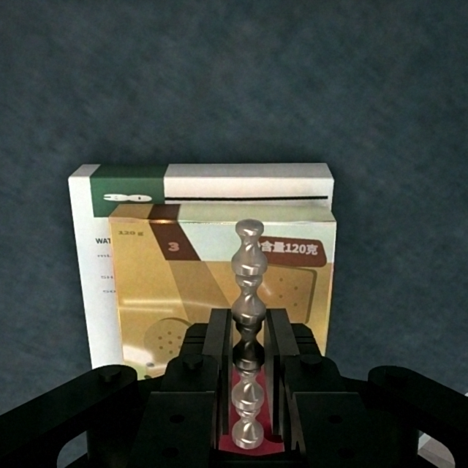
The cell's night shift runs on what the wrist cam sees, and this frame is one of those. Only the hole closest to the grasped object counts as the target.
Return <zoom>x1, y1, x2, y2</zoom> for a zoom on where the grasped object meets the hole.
<zoom>160, 298, 330, 468</zoom>
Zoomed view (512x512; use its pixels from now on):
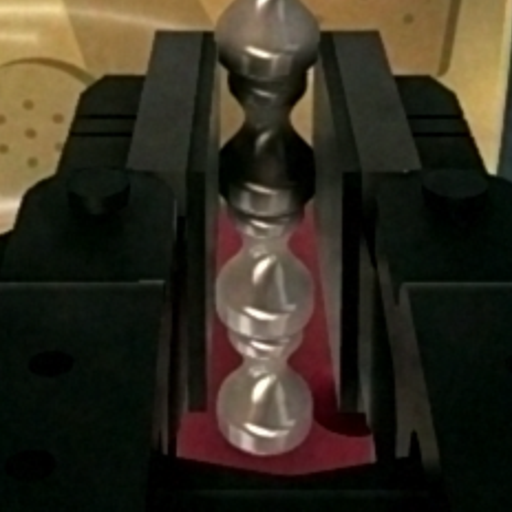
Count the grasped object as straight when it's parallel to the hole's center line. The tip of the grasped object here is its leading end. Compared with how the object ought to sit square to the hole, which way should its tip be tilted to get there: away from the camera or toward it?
Away from the camera
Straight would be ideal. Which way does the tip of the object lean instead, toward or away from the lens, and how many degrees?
Toward the lens, 3°
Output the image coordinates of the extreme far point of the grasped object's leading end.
(266, 389)
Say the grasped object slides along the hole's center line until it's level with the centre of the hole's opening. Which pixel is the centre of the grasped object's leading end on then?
(264, 464)
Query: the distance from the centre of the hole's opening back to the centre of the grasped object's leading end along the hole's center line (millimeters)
6 mm
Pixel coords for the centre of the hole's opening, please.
(353, 397)
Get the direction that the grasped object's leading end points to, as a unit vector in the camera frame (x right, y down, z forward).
[0.00, 0.94, 0.35]
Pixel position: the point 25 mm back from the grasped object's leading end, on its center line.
(266, 242)
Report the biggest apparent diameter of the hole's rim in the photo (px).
101 px
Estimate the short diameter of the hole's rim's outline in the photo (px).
75 px
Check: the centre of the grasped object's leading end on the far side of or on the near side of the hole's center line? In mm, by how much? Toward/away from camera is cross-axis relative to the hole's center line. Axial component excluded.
Near side, 11 mm
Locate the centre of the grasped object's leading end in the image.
(264, 423)
